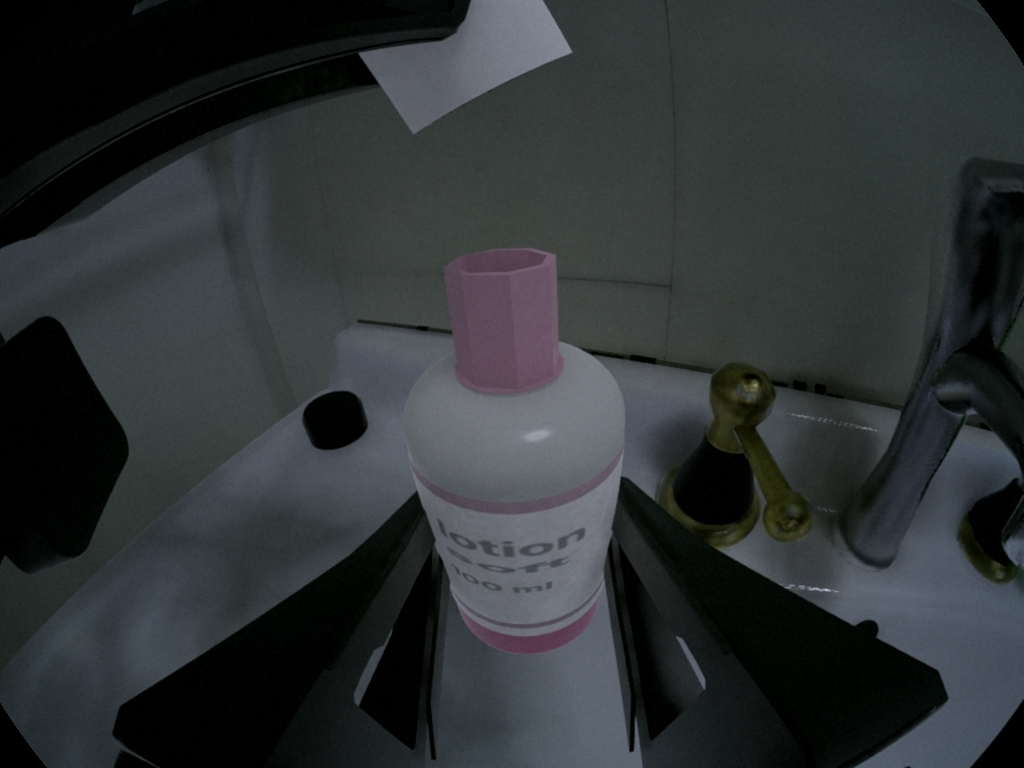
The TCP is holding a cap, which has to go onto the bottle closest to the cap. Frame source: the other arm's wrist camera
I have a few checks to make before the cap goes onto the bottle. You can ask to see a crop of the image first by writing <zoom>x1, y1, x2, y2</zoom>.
<zoom>230, 0, 710, 480</zoom>
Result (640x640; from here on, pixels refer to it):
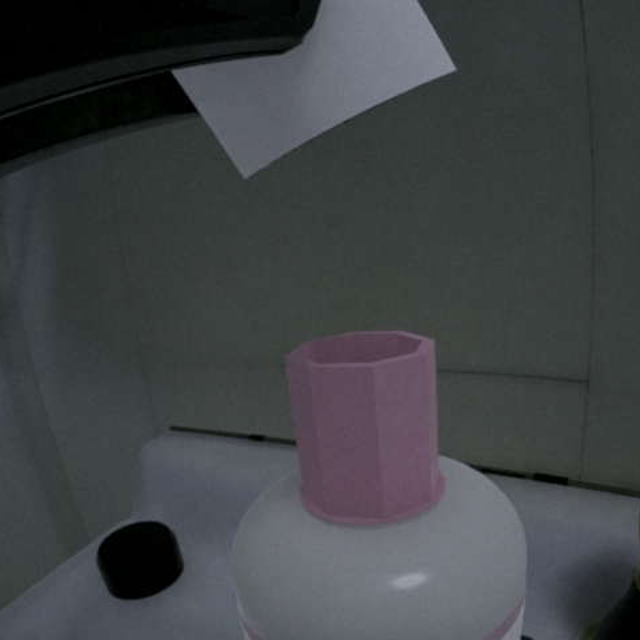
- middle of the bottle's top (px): (359, 346)
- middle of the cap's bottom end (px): (348, 120)
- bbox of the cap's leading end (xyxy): [244, 69, 456, 178]
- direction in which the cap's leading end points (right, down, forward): [0.47, 0.66, 0.58]
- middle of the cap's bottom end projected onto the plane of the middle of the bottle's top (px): (369, 364)
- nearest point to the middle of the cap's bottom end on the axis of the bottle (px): (340, 132)
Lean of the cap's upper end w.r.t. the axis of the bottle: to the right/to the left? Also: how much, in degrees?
24 degrees left
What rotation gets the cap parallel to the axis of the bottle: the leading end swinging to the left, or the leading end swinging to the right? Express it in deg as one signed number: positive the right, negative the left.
-24
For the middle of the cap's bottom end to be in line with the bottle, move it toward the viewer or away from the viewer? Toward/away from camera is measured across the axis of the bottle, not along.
away
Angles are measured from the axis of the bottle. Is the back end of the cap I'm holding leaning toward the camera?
Yes.
